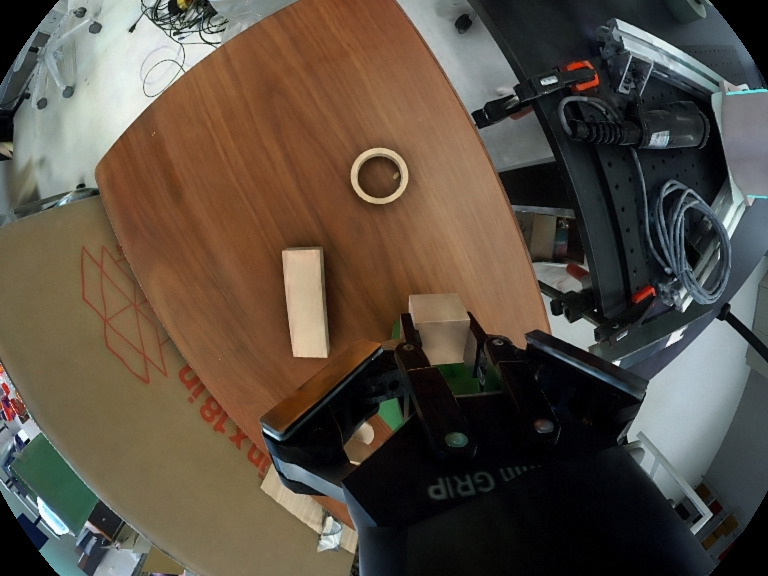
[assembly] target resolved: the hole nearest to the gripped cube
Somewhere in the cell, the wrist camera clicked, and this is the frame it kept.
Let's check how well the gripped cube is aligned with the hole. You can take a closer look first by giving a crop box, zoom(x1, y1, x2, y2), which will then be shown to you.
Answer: zoom(360, 260, 500, 400)
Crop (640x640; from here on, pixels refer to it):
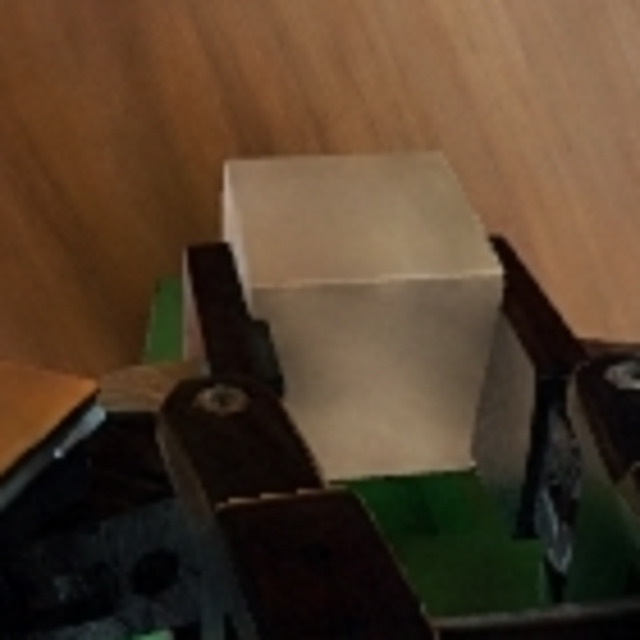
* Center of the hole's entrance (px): x=334, y=471
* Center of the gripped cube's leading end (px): x=339, y=405
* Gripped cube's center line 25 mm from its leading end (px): x=354, y=236
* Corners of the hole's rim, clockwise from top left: x=206, y=415, x=423, y=408, x=479, y=532, x=227, y=545
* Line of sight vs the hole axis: 59°
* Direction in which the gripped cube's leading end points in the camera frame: [0.02, 0.89, 0.45]
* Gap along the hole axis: 0.0146 m
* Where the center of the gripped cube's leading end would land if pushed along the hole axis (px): x=332, y=502

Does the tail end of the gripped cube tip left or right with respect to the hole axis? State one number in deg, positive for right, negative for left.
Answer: +1

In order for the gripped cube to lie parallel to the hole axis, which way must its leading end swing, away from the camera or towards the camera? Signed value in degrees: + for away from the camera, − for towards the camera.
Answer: -10

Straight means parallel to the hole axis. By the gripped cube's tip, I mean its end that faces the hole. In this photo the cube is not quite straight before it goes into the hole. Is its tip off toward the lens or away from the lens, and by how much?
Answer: Away from the lens, 10°

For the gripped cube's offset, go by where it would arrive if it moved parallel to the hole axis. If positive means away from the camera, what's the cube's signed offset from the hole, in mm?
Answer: -7.9 mm

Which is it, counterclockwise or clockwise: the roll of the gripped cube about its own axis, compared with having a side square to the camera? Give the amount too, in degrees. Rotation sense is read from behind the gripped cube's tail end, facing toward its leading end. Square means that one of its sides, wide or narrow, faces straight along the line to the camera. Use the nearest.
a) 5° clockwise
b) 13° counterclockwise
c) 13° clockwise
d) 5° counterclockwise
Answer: b
